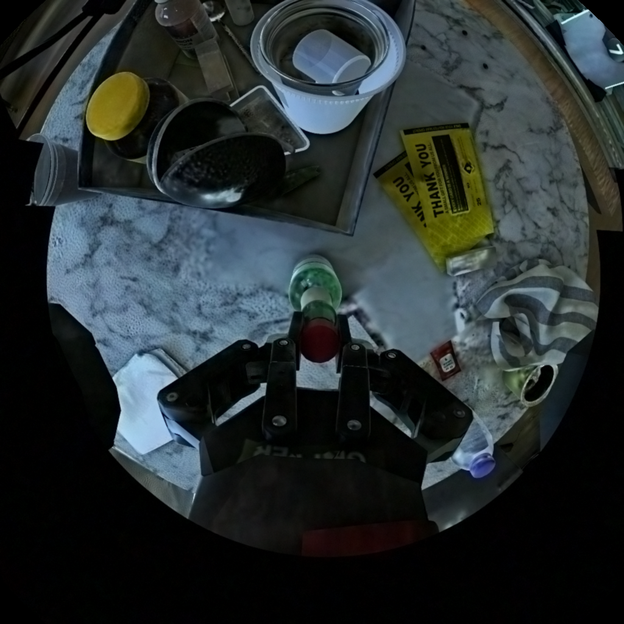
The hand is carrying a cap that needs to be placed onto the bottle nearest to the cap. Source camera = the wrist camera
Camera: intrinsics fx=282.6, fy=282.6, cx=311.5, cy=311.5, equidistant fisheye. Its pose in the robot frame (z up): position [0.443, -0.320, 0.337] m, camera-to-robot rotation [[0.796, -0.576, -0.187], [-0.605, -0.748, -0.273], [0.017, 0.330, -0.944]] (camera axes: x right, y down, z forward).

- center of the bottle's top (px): (319, 329)
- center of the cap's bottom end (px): (319, 336)
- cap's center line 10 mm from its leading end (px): (319, 341)
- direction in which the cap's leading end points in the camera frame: [0.04, -0.26, 0.96]
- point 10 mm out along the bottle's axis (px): (320, 336)
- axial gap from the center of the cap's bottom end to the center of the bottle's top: 1.6 mm
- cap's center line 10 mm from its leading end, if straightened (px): (320, 343)
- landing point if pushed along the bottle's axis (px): (319, 335)
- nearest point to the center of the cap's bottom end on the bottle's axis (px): (319, 330)

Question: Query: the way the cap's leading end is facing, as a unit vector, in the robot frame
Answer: [0.00, -0.09, -1.00]

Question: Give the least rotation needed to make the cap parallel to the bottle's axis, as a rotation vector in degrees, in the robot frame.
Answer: [5, 0, 0]

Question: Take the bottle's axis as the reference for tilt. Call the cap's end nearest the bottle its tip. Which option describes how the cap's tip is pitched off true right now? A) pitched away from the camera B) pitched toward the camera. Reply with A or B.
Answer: A

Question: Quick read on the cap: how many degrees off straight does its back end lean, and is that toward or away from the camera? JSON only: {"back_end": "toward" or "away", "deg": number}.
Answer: {"back_end": "toward", "deg": 4.3}

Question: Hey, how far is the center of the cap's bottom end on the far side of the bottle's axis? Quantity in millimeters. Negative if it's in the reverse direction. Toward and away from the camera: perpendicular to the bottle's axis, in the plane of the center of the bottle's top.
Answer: 3.5

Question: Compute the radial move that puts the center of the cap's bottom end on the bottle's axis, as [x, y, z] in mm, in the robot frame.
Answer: [2.3, 2.7, 0.0]

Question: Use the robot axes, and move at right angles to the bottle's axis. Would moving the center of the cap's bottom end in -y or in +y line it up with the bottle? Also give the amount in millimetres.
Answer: +y, 2.7 mm

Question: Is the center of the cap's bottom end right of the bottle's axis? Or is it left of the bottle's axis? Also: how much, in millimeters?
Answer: left, 0.6 mm
